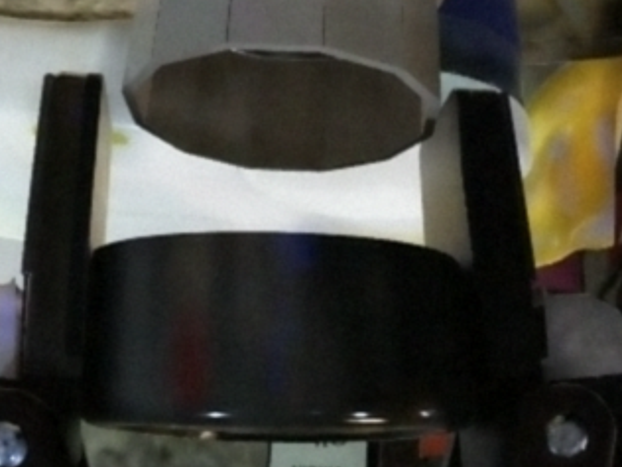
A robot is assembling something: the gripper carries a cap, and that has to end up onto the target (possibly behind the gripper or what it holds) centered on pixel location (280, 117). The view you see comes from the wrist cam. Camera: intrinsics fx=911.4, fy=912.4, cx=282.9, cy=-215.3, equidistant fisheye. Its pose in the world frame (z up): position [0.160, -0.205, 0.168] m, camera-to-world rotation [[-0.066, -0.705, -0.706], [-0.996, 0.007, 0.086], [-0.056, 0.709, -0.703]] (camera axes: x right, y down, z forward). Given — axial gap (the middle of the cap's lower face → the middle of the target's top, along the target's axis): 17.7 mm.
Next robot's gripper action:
Swing the cap's tail end 4.7 degrees to the left, pivoting on its leading end. Shift the cap 6.9 mm toward the viewer. Then guide it straight on.
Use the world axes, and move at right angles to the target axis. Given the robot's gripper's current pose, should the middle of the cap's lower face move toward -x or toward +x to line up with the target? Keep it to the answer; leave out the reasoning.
+x
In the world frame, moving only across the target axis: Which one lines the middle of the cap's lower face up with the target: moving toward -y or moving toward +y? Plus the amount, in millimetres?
-y, 0.5 mm
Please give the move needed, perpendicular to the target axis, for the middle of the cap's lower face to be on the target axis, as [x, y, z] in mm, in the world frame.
[6.9, -0.5, 0.0]
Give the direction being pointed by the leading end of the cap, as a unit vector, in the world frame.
[0.03, 0.08, -1.00]
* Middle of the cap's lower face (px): (271, 269)
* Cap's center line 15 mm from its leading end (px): (274, 388)
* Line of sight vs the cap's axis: 77.2 degrees
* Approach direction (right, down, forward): [0.06, -0.71, 0.70]
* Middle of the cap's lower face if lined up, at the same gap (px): (271, 254)
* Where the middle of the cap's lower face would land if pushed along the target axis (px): (280, 138)
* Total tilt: 4.9 degrees
